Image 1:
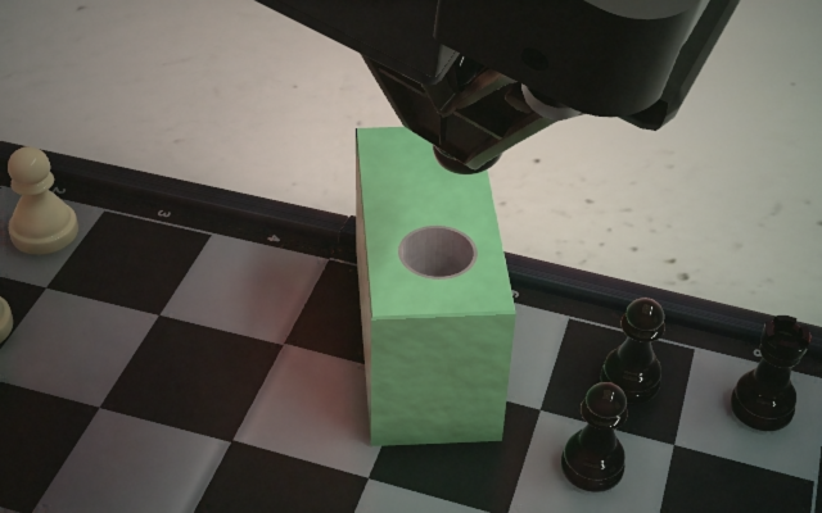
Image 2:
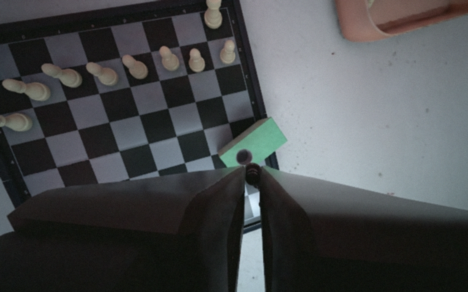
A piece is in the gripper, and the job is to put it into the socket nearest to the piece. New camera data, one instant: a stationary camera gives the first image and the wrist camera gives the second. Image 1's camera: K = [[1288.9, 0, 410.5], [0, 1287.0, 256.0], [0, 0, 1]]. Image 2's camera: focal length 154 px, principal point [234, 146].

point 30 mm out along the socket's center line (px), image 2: [254, 164]
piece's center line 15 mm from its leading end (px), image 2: [252, 176]
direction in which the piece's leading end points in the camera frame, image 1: [0.15, 0.57, 0.80]
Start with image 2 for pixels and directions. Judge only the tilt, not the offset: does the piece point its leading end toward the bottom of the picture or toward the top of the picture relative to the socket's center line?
down
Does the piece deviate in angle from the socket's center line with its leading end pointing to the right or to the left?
right
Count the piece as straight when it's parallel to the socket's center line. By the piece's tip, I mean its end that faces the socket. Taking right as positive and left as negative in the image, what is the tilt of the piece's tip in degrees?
15°
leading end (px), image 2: [252, 171]
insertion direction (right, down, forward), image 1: [-0.02, 0.73, 0.68]
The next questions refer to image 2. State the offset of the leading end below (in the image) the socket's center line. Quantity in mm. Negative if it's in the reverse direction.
5.3
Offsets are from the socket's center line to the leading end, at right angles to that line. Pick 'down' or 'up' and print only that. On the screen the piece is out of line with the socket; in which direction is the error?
down
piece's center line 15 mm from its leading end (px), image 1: [458, 87]
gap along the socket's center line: 26.9 mm
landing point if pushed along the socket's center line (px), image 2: [243, 163]
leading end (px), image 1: [469, 148]
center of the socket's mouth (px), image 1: [437, 251]
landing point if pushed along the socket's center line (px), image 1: [461, 263]
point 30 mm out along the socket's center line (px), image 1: [444, 121]
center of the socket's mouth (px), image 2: [244, 157]
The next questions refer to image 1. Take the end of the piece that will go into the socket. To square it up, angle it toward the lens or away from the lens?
Toward the lens
